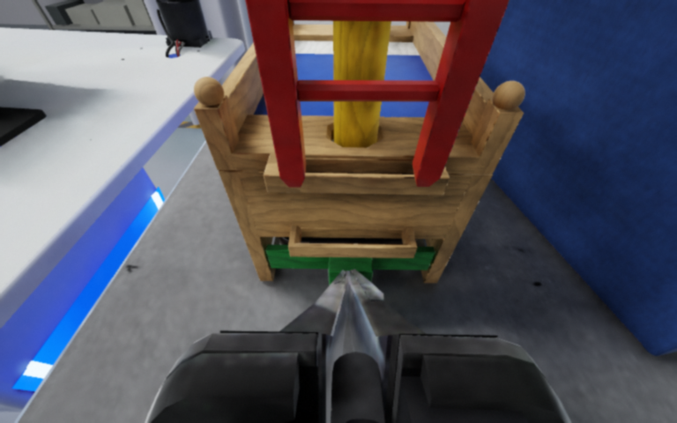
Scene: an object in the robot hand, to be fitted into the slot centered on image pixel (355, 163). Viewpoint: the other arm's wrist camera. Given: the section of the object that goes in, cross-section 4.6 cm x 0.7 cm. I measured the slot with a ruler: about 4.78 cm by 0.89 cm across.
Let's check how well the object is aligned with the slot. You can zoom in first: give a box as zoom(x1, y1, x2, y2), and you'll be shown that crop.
zoom(200, 0, 510, 310)
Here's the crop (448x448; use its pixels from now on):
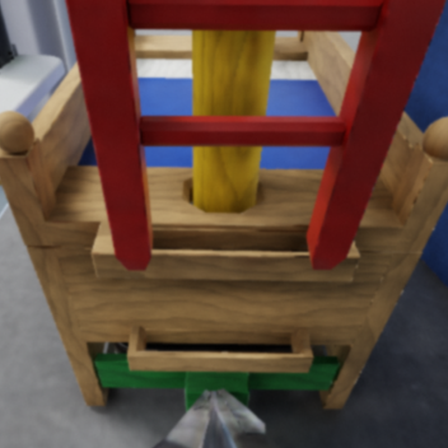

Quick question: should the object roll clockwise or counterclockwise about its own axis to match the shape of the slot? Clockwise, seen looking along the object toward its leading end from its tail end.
clockwise

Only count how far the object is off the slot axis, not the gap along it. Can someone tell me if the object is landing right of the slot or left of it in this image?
It's landing right of it.

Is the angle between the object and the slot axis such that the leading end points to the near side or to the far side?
far side

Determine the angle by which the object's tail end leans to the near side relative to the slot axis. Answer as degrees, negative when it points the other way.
3.0

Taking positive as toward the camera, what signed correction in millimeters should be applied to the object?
-13.6 mm

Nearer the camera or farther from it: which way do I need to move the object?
Farther from it.
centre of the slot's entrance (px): (224, 236)
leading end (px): (229, 264)
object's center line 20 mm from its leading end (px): (237, 181)
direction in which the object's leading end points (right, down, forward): [-0.01, 0.65, 0.76]
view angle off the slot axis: 53.4°
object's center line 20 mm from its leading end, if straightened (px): (236, 178)
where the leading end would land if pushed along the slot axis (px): (228, 274)
